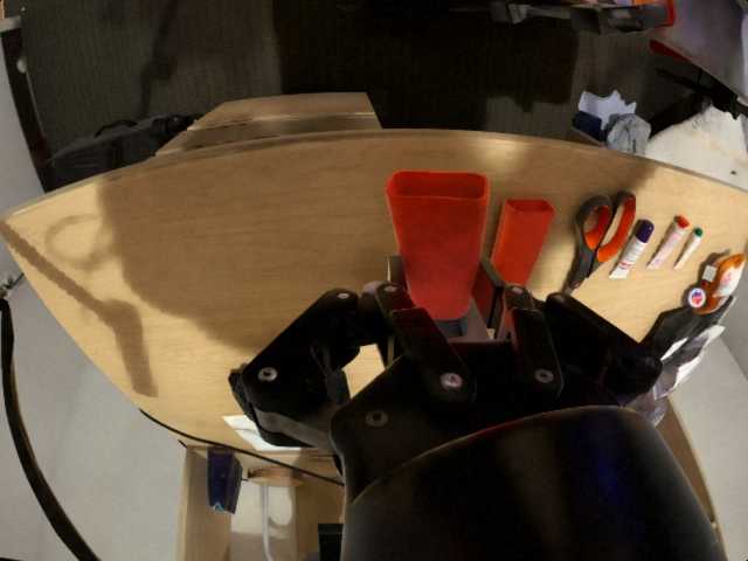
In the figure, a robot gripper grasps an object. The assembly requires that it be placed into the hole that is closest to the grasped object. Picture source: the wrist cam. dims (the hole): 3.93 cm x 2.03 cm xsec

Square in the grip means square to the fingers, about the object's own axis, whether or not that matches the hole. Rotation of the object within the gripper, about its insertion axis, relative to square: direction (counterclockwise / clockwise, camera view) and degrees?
clockwise, 11°

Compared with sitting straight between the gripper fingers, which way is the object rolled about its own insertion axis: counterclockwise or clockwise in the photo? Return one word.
clockwise

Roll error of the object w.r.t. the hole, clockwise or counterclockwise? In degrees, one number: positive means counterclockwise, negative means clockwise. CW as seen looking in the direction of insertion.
-20

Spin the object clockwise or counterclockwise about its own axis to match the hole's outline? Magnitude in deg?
20° counterclockwise

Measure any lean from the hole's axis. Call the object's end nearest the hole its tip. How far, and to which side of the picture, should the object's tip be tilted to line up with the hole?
6° to the left

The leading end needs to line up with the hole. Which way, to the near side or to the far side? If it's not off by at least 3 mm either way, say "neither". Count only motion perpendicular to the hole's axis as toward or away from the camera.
Near side

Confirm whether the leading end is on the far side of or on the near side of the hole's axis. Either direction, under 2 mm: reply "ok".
Far side

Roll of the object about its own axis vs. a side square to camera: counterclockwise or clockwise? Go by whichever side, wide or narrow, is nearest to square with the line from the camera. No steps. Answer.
Clockwise
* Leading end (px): [441, 310]
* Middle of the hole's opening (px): [438, 326]
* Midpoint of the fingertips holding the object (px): [437, 272]
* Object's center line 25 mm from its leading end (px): [441, 290]
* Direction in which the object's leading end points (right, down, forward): [0.18, 0.57, 0.80]
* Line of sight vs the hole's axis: 27°
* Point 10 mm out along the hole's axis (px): [439, 319]
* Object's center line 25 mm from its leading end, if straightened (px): [445, 290]
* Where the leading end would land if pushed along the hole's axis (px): [441, 312]
